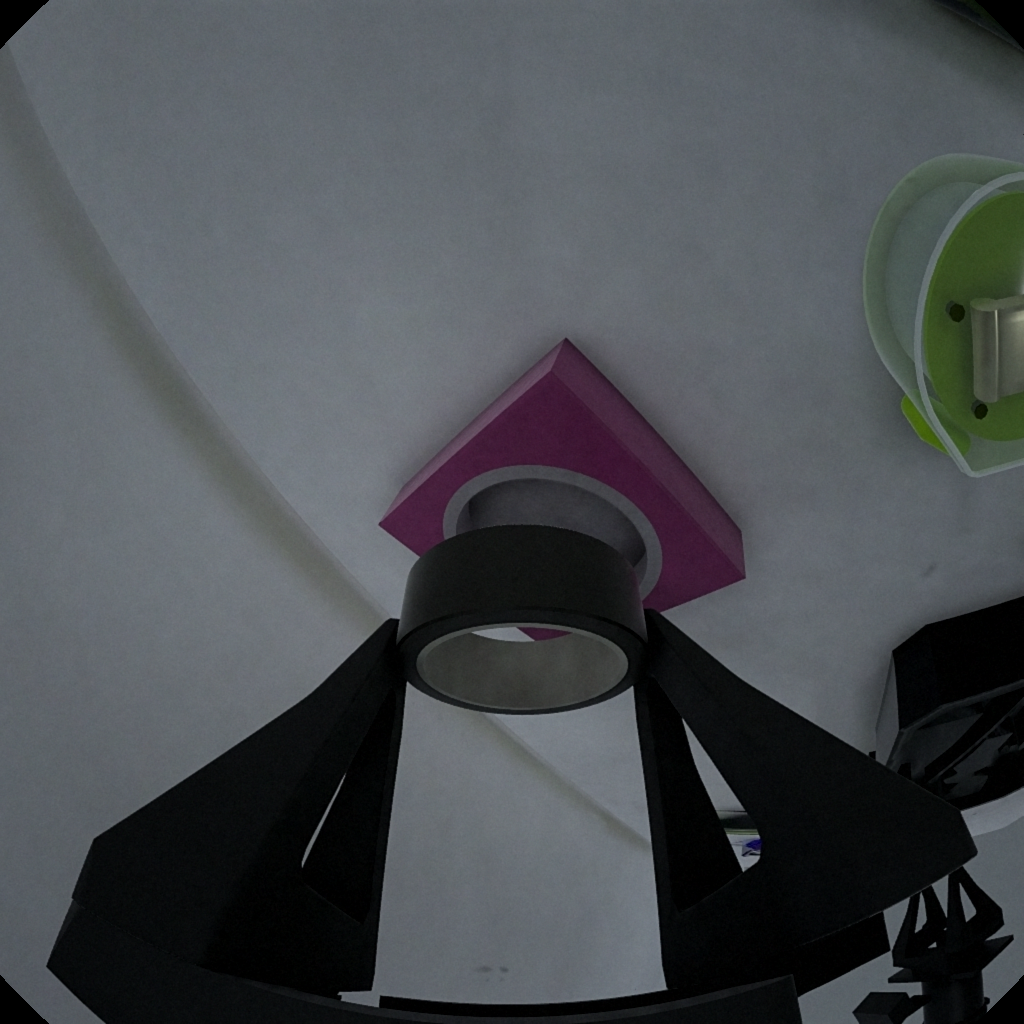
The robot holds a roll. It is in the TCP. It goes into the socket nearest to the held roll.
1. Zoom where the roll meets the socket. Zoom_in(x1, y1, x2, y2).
zoom_in(340, 300, 780, 740)
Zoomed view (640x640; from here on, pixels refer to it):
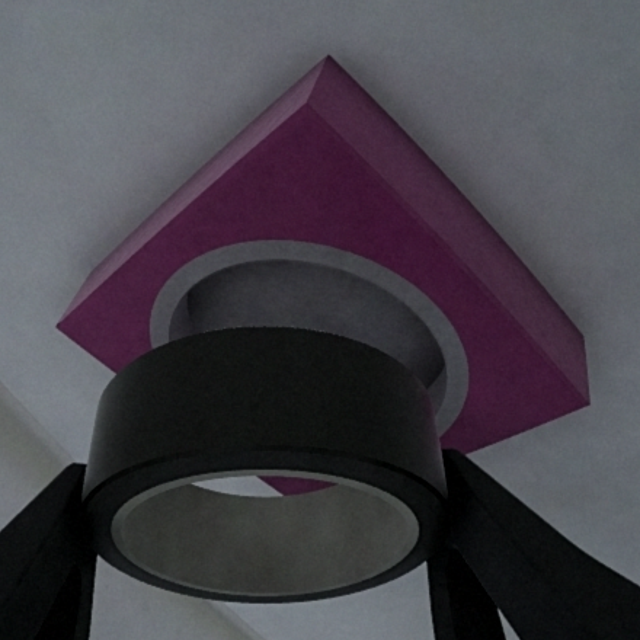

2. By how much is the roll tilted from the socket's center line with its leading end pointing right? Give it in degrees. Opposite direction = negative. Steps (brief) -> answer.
Leading end at x=265, y=436
10 mm back along its center line: x=265, y=494
If it were straight, that would be at x=247, y=491
The difference has a component of 17.6 px right
At about 7.01 px/mm, that's 17.6 / 7.01 = 2.5 mm
Its back end leans asin(2.5 / 10) = 14° that way, so its leading end points left
=> -14

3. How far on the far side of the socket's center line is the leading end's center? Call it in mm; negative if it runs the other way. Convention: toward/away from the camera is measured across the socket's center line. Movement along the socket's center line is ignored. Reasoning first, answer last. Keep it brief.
Leading end at x=265, y=436, socket at x=303, y=371
Gap along the axis ≈ 24.6 mm
Pushed straight in, it lands at x=300, y=324
Its miss has a component of 44.2 px closer to the camera
Scale that way ≈ 3.72 px/mm
Offset = 44.2 / 3.72 = 11.9 mm
=> -11.9
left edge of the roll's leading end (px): x=96, y=419
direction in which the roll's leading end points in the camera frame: [0.02, -0.73, 0.69]
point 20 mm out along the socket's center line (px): x=278, y=458
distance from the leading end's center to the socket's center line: 12.3 mm
